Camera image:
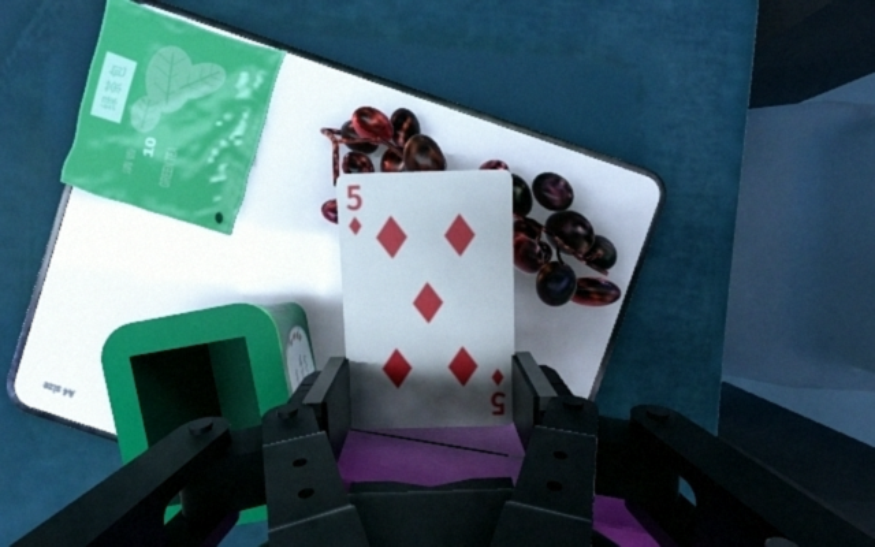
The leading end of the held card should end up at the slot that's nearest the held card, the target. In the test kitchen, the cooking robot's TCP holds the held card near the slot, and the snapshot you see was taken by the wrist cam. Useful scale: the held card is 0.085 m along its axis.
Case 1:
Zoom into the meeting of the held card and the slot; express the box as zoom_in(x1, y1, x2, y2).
zoom_in(190, 77, 660, 547)
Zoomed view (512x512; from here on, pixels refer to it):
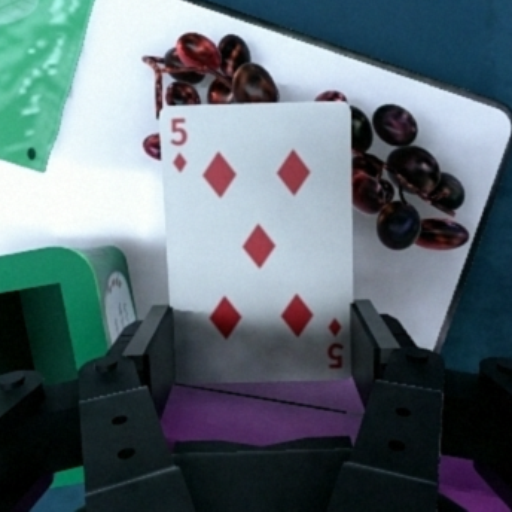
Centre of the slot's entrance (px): [260, 397]
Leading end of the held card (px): [264, 381]
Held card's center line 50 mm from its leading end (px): [258, 222]
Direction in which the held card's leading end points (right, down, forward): [0.03, 0.99, 0.11]
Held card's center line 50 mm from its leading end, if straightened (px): [291, 223]
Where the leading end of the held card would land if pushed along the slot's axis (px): [259, 407]
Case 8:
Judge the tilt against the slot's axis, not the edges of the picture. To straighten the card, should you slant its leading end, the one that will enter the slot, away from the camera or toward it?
toward
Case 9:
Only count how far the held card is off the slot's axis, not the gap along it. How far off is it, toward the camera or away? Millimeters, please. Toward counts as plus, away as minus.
+6.8 mm
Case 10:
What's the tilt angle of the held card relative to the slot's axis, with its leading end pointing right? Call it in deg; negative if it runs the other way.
11.2
